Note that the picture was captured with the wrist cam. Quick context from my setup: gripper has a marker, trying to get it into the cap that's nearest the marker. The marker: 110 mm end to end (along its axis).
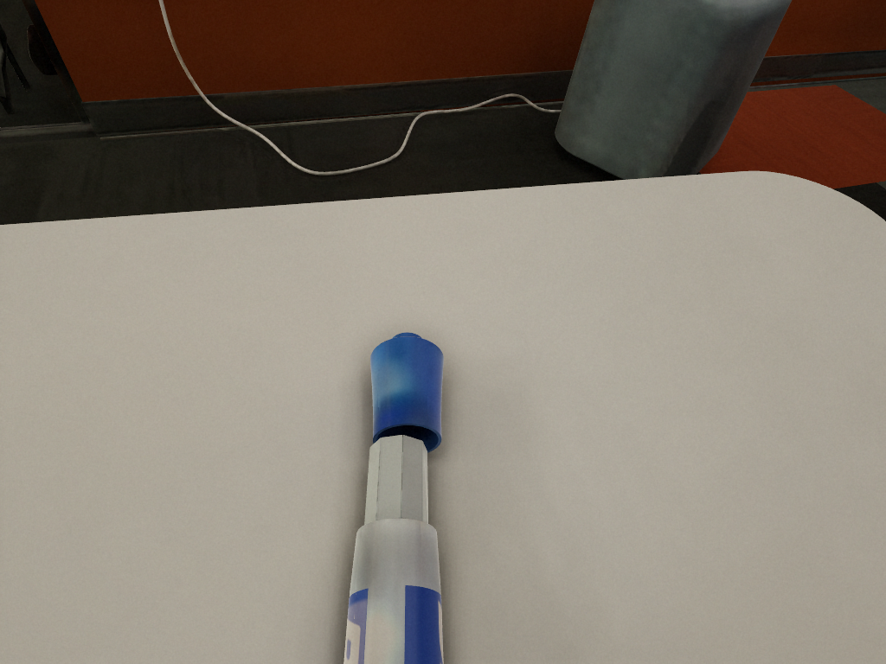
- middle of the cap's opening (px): (407, 440)
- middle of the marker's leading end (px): (398, 449)
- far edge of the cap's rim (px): (407, 455)
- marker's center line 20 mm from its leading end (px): (396, 539)
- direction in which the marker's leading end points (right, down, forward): [-0.04, -0.74, 0.67]
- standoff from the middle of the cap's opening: 2.3 mm
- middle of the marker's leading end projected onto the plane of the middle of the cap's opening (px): (398, 440)
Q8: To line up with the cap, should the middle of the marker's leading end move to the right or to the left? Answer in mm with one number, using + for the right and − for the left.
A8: 1.9
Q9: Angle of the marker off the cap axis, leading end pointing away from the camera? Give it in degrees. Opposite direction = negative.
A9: 2.2
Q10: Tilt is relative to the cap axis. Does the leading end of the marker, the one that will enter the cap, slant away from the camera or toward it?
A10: away
